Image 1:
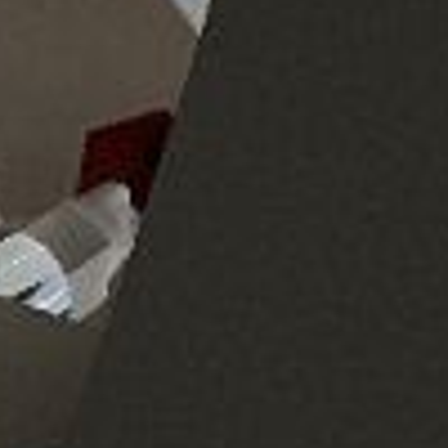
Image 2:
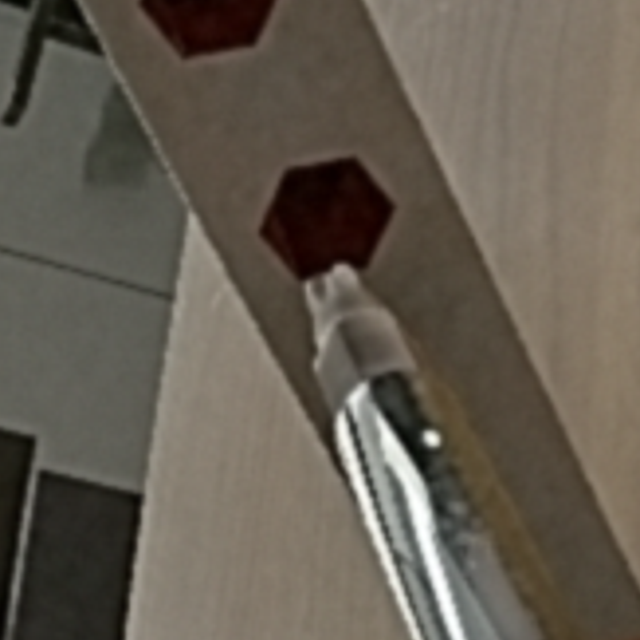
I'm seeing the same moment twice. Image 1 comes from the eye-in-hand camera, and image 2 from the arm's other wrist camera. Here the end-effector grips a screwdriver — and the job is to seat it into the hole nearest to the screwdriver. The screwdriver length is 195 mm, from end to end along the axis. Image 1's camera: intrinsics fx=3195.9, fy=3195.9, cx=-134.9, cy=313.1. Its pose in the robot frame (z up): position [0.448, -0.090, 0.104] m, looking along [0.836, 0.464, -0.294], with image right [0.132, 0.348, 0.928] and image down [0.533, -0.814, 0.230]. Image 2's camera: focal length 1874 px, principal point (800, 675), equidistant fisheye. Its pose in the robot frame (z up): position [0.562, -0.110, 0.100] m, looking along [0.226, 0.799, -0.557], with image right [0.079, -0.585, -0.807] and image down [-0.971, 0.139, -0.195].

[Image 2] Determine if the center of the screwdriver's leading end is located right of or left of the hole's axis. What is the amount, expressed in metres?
left, 0.0017 m
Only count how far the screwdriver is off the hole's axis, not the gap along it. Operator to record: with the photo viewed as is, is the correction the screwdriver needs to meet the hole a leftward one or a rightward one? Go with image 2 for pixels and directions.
Rightward
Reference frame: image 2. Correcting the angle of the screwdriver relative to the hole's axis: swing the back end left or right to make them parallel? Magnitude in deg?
0°
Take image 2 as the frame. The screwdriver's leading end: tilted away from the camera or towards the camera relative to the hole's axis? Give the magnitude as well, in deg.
towards, 1°
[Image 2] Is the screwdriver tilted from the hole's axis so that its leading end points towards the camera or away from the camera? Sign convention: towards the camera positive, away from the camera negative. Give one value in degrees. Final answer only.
1
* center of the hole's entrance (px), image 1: (149, 188)
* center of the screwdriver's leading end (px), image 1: (123, 211)
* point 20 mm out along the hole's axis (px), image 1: (63, 256)
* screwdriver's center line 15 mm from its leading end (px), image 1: (53, 263)
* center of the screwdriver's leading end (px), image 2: (331, 280)
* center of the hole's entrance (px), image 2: (327, 219)
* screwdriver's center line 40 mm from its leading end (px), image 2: (453, 546)
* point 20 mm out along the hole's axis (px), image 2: (372, 315)
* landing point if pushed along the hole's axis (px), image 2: (308, 228)
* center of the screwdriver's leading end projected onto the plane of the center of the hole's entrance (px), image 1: (169, 175)
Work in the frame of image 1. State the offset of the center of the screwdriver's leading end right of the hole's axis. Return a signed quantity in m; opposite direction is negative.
0.0014
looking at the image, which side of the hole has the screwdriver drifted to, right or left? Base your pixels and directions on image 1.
right
